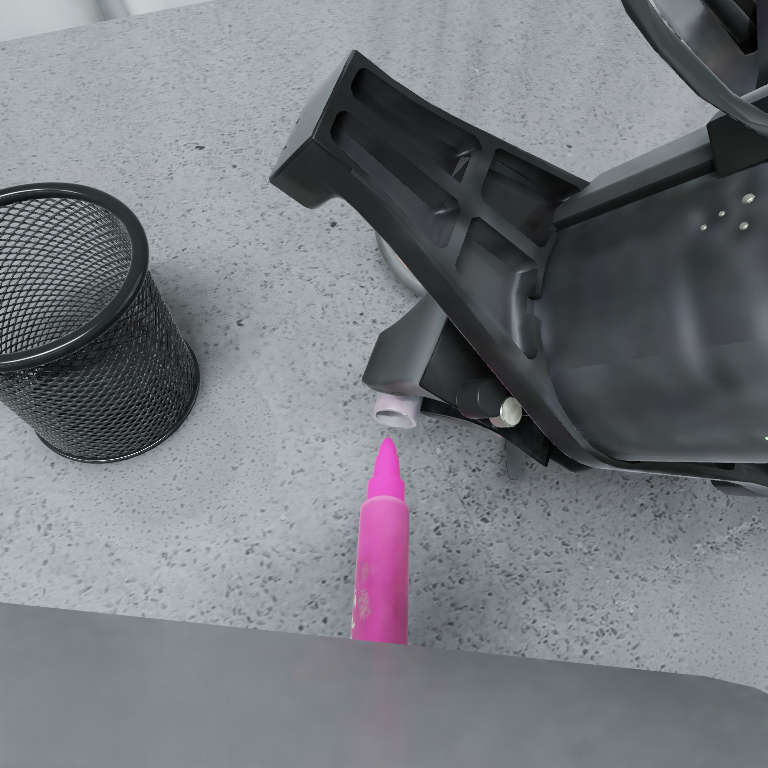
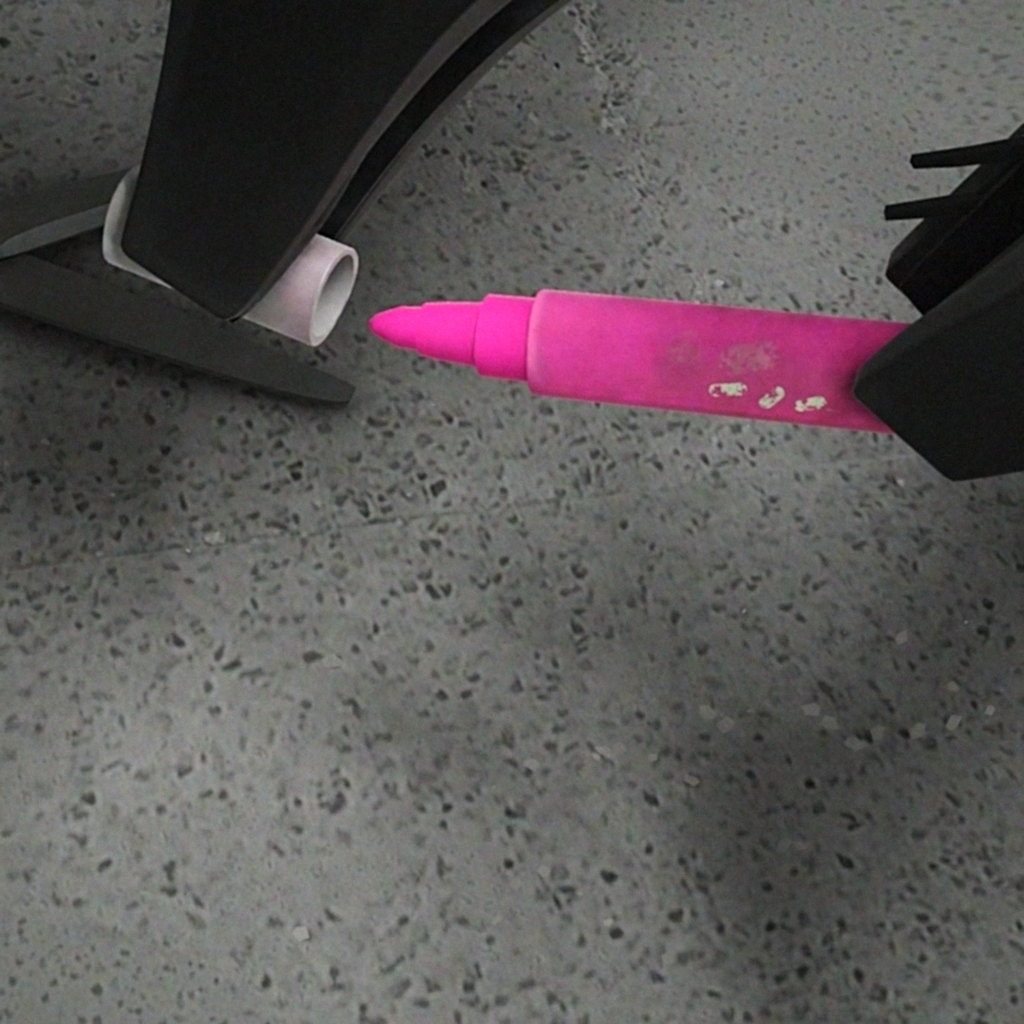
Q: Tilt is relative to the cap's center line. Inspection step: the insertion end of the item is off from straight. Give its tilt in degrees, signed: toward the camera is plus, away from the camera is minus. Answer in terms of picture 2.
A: -2.2°
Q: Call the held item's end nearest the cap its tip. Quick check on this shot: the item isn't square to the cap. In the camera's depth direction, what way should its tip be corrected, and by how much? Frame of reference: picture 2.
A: Toward the camera, 2.2°
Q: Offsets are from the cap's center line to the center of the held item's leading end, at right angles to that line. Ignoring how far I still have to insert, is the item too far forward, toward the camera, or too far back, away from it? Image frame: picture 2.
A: It's too far back.
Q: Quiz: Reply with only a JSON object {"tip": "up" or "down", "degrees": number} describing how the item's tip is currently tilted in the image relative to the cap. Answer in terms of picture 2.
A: {"tip": "down", "degrees": 15.9}
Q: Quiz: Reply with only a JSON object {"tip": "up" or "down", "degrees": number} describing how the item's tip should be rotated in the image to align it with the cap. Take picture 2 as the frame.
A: {"tip": "up", "degrees": 15.9}
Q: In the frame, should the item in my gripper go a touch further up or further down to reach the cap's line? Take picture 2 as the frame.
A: up
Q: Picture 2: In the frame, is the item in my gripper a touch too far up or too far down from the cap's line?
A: down
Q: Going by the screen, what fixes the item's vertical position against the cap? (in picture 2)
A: Bring it higher
